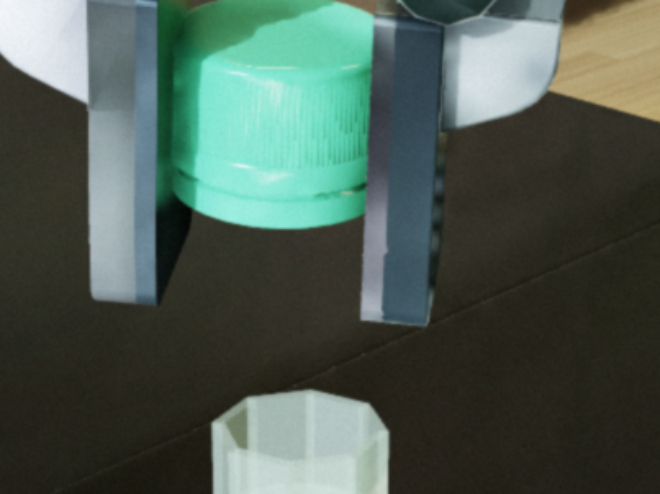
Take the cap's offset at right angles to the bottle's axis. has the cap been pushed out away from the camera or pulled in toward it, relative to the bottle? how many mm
pushed out away from the camera, 3.5 mm
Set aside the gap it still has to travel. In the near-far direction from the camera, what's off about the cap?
It's too far from the camera.
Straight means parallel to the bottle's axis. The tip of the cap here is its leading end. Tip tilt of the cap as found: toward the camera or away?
As found, the tip is tilted 4° away from the camera.
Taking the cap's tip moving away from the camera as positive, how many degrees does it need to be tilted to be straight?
-4°
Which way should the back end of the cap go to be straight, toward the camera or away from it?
Away from the camera, by 4°.
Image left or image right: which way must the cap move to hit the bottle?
Image right
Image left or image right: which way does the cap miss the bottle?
Image left
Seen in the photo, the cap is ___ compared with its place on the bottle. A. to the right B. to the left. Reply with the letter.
B
